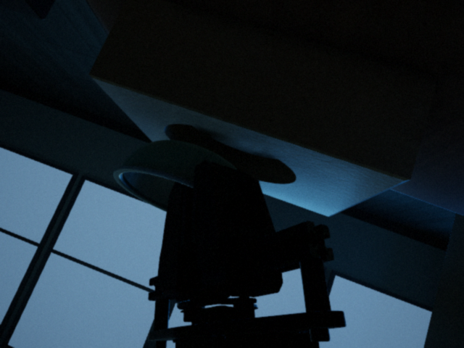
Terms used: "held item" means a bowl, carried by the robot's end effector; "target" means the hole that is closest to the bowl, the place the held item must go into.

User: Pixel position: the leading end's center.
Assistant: (198,162)

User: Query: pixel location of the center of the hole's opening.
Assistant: (229,157)

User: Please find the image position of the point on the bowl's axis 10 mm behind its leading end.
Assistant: (191,178)

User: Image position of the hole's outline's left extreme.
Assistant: (164,131)

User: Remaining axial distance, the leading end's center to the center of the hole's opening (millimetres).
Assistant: 5 mm

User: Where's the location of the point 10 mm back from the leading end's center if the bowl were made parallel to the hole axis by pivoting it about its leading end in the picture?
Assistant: (191,179)

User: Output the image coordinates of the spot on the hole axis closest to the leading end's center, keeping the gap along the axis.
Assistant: (225,167)

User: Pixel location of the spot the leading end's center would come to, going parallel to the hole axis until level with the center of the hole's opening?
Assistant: (202,152)

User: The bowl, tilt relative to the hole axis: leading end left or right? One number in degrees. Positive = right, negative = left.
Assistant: 0

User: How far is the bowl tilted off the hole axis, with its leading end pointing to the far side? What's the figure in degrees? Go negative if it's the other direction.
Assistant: 10

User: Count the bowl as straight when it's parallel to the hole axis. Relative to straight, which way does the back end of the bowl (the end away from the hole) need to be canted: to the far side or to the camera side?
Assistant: Far side

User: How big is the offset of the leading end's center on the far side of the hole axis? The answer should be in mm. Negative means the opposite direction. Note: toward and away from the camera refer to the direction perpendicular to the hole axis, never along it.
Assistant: 13

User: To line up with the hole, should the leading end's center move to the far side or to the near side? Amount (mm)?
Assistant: Near side, 13 mm
